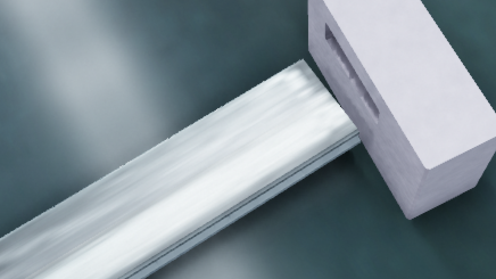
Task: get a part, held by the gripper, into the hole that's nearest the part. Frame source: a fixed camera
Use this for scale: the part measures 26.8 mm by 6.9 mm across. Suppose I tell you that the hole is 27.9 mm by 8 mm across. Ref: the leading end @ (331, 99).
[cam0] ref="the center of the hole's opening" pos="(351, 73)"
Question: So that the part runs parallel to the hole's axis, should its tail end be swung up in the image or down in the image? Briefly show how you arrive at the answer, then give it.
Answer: Leading end at (331, 99)
50 mm back along its center line: (159, 204)
If it were straight, that would be at (147, 183)
The difference has a component of 23.9 px down in the image
At about 4.13 px/mm, that's 23.9 / 4.13 = 5.8 mm
Its tail end leans asin(5.8 / 50) = 7° that way, so its leading end points up in the image
Final answer: up
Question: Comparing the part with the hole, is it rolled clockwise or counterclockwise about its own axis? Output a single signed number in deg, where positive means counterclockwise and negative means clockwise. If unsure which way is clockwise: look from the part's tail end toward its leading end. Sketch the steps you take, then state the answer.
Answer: Across its leading end, its midline runs from (303, 64) to (360, 137)
Matched to the hole, that would run from (302, 61) to (360, 140)
So it's rolled about 8° counterclockwise
Final answer: 8
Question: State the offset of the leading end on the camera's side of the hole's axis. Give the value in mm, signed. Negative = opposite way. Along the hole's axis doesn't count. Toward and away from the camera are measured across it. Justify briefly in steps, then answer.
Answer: Leading end at (331, 99), hole at (351, 73)
Gap along the axis ≈ 5.8 mm
Pushed straight in, it lands at (351, 90)
Its miss has a component of 7.2 px away from the camera
Scale that way ≈ 1.02 px/mm
Offset = 7.2 / 1.02 = 7.1 mm
Final answer: -7.1
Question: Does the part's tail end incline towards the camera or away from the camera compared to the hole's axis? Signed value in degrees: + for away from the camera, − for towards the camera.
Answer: 1
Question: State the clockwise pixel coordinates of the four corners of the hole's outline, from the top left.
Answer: (325, 21), (379, 111), (377, 125), (324, 37)
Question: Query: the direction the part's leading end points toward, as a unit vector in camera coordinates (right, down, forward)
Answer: [0.83, -0.52, 0.18]
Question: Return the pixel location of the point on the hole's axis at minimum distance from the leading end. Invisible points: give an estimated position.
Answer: (330, 82)
